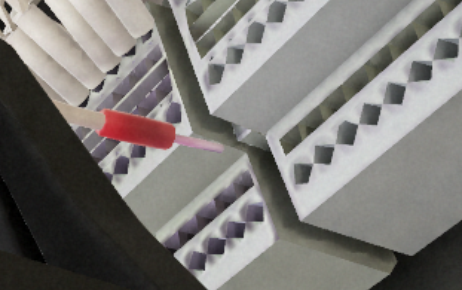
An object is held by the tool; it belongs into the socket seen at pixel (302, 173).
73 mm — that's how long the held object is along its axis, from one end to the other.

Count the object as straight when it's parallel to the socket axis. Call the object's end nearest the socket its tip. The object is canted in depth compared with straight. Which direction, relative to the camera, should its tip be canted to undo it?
Away from the camera
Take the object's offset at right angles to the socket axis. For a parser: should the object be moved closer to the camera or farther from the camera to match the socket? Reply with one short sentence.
It should be moved farther from the camera.
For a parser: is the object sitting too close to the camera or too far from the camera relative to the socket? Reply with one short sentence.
It is too close to the camera.
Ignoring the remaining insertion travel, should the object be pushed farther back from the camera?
Yes.
